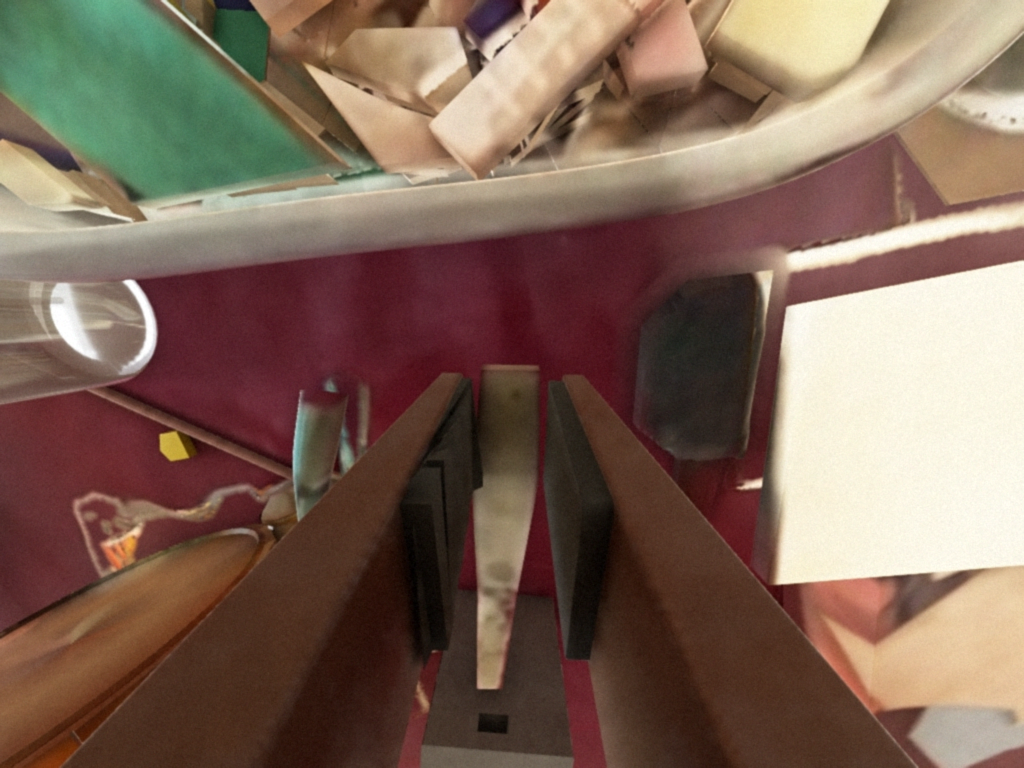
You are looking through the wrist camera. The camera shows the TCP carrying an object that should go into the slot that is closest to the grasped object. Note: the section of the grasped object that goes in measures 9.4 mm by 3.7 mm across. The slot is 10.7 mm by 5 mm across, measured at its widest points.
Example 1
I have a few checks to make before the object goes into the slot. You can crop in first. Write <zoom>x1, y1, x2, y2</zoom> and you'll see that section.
<zoom>370, 558, 580, 768</zoom>
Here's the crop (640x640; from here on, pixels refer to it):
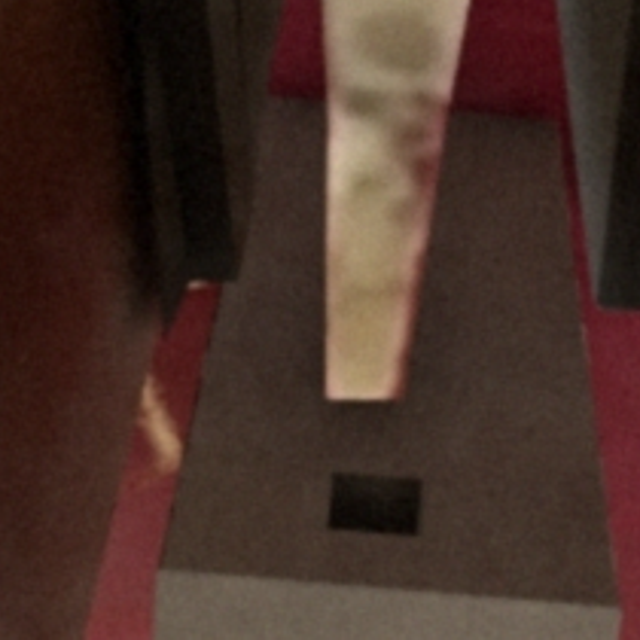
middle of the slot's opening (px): (376, 503)
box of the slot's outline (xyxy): [327, 471, 423, 537]
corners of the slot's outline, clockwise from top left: (332, 471), (423, 479), (422, 537), (327, 529)
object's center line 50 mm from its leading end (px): (385, 71)
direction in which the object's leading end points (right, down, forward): [-0.06, 0.94, 0.35]
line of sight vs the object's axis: 25°
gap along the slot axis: 14.4 mm
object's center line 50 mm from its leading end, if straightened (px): (402, 10)
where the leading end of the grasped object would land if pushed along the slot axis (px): (356, 471)
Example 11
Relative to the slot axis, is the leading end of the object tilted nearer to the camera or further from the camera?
further
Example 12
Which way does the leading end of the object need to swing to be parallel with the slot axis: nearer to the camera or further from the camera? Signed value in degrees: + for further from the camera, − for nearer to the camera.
-8
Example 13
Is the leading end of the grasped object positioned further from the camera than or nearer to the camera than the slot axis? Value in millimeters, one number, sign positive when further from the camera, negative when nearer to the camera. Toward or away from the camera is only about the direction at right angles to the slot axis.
2.6
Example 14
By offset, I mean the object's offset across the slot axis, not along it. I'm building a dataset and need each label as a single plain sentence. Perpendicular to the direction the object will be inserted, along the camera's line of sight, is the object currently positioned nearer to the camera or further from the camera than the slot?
It is positioned further from the camera.
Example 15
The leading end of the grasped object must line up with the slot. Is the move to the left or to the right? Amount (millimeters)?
right, 2.7 mm
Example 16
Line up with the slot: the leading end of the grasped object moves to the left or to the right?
right
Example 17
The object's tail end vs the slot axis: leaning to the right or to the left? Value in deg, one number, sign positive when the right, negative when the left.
-1
